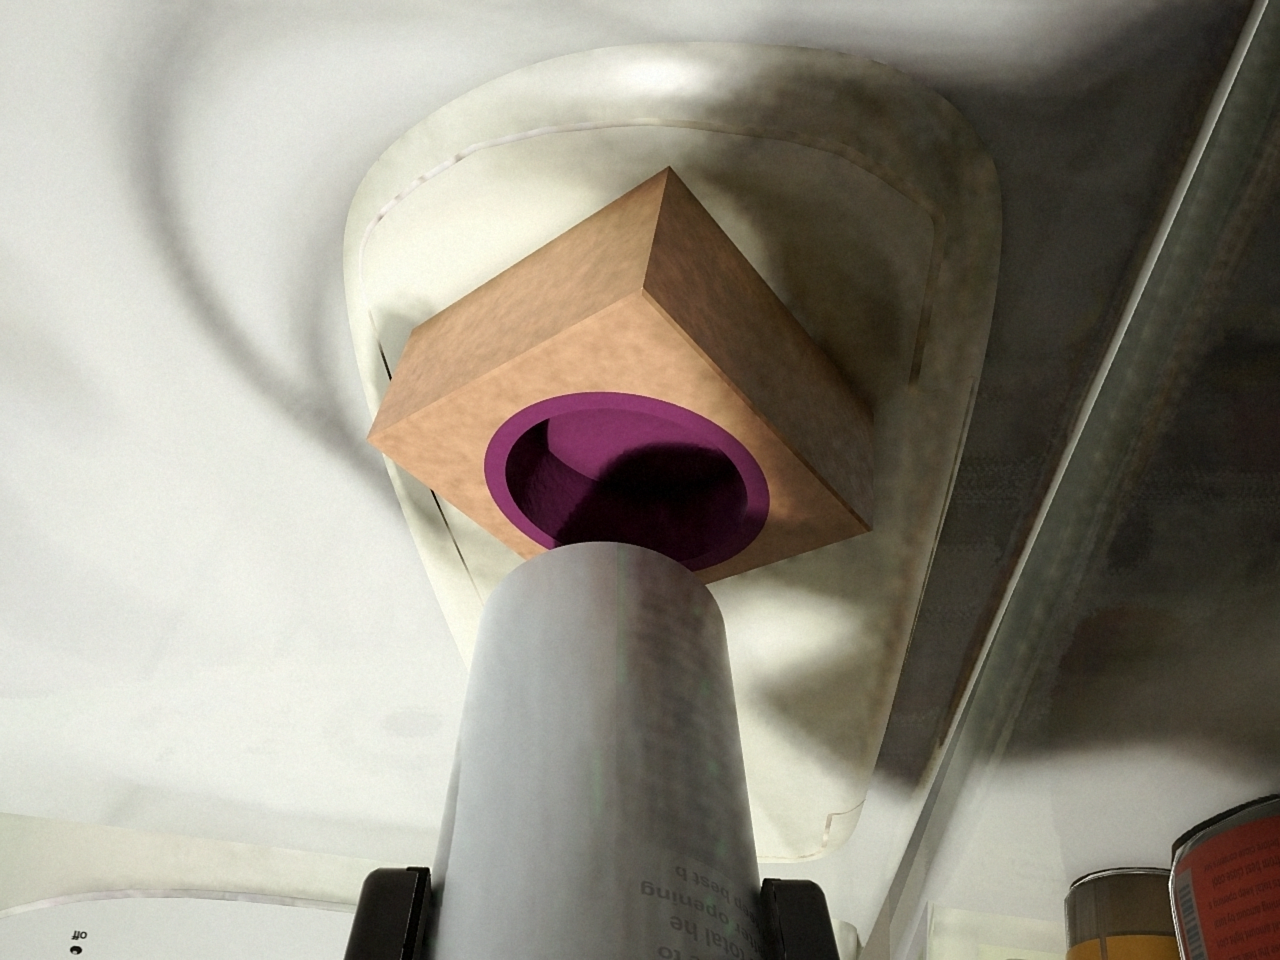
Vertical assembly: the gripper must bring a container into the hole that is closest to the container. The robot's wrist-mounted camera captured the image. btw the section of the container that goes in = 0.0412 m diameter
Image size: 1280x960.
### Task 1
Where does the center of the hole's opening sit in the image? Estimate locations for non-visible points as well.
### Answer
(625,493)
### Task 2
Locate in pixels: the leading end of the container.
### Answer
(602,643)
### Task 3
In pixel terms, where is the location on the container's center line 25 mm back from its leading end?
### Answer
(599,755)
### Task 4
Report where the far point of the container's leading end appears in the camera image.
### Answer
(588,733)
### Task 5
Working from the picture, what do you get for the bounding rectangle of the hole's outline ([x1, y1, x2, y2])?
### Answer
[505, 408, 746, 564]
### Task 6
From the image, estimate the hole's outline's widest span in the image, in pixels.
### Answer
245
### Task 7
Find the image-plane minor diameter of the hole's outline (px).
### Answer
150
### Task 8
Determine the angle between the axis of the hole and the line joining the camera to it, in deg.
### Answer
52
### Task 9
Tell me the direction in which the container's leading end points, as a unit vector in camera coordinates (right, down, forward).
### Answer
[-0.02, -0.51, 0.86]
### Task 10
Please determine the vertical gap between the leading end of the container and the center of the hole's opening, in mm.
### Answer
27.1
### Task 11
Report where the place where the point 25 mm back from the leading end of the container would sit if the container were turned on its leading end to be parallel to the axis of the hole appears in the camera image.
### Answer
(574,786)
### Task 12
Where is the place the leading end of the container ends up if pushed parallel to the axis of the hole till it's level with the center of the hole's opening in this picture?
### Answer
(626,514)
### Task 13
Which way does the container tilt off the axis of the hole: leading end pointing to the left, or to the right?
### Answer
left
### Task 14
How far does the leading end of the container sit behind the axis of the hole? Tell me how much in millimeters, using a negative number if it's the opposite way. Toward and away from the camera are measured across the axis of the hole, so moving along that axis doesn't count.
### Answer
6.2
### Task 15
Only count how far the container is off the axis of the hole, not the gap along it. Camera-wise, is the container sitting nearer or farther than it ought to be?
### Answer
farther
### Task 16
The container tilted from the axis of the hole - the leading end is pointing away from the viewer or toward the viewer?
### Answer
away
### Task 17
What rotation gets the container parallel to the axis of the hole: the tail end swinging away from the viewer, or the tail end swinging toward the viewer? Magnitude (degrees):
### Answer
21 deg away
